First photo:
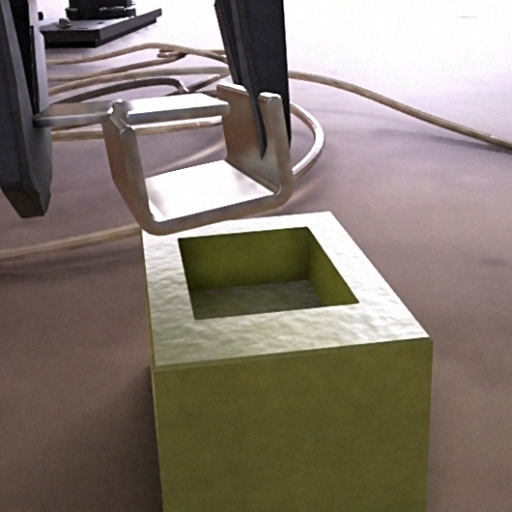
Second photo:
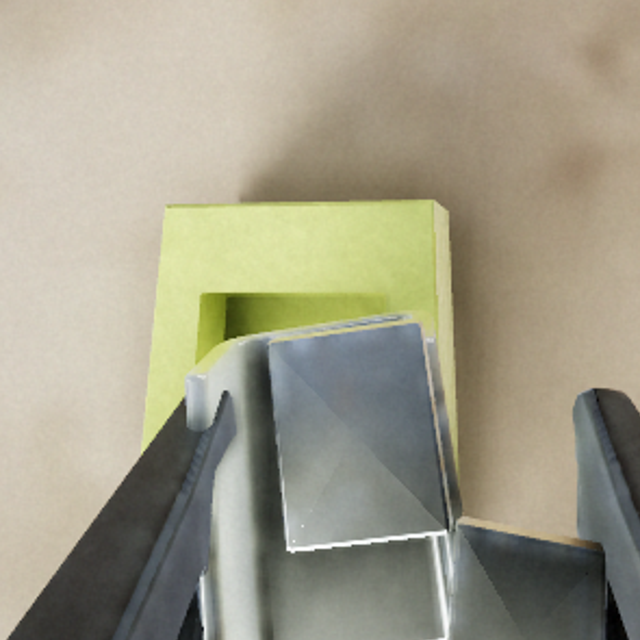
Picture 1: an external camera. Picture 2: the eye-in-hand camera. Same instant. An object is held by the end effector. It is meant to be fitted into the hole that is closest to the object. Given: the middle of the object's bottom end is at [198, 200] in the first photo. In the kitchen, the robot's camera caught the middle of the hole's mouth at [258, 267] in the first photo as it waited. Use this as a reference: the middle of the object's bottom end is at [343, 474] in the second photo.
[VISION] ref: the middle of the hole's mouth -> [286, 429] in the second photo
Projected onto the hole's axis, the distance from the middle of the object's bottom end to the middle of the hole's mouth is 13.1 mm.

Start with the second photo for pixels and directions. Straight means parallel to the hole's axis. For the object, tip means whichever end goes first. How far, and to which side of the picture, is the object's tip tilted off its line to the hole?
7° to the left

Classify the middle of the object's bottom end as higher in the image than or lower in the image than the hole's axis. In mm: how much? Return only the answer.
Lower, 2.0 mm

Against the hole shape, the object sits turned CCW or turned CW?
CCW

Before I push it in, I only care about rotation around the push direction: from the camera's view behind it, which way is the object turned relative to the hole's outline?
Counterclockwise

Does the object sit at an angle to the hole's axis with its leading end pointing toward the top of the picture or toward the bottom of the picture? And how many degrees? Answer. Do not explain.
Up, 6°

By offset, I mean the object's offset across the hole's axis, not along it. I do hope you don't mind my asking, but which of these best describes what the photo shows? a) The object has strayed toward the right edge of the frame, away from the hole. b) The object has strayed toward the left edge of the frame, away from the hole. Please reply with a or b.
a

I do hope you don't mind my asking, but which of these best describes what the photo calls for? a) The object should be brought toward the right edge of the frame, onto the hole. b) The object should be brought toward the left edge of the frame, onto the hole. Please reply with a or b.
b

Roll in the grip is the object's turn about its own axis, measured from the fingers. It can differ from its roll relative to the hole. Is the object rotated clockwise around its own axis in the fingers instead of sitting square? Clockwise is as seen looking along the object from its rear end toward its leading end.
No
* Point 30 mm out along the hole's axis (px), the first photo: [253, 106]
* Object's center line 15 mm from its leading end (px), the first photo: [183, 118]
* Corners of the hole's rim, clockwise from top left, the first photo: [176, 238], [307, 226], [360, 303], [194, 320]
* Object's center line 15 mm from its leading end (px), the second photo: [332, 531]
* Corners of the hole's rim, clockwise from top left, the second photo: [200, 292], [385, 292], [388, 592], [178, 581]
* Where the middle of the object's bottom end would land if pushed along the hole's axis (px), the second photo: [361, 450]
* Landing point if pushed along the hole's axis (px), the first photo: [201, 267]
